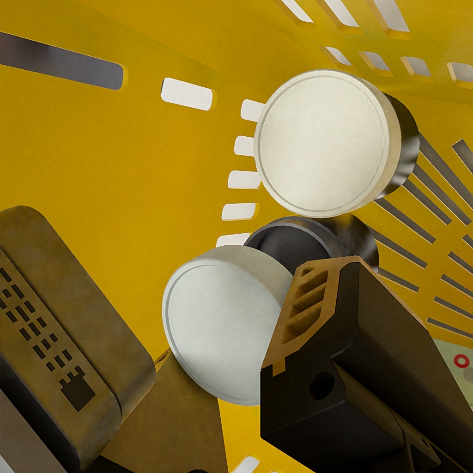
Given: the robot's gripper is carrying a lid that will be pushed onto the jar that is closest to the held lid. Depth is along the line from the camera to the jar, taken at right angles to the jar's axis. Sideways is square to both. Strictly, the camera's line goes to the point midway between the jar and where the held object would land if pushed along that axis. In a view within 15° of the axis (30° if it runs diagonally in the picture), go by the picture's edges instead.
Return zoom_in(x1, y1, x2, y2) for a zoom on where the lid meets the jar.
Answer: zoom_in(120, 150, 390, 420)
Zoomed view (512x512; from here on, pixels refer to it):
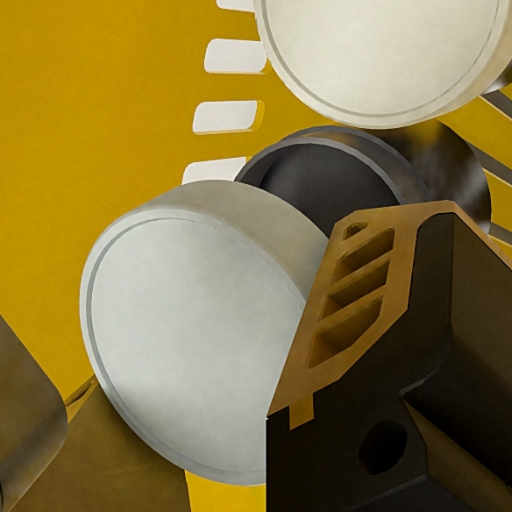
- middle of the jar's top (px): x=313, y=245
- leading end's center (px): x=238, y=315
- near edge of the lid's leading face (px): x=345, y=260
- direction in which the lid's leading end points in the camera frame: [0.53, -0.28, 0.80]
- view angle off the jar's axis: 30 degrees
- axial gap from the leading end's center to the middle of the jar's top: 33.8 mm
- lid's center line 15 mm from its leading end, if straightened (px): x=194, y=340
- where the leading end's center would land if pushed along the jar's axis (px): x=316, y=271
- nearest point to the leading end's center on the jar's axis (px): x=234, y=285
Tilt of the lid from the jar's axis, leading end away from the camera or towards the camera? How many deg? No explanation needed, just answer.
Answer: towards, 4 degrees
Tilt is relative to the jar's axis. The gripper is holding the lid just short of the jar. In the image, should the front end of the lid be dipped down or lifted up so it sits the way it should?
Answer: down
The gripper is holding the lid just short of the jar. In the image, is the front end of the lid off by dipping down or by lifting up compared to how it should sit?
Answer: up
